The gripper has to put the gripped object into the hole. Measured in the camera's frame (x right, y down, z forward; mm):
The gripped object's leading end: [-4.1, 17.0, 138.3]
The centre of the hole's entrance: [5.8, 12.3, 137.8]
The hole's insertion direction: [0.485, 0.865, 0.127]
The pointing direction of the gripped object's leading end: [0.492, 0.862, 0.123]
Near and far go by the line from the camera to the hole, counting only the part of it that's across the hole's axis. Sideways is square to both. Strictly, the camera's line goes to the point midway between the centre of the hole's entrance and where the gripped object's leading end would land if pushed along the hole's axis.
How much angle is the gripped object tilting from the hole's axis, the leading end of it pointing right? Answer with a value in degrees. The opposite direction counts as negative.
0.5
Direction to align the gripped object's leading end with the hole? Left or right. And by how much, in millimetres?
right, 10.8 mm
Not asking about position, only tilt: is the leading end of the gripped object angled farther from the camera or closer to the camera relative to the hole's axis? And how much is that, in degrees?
closer, 0.3°
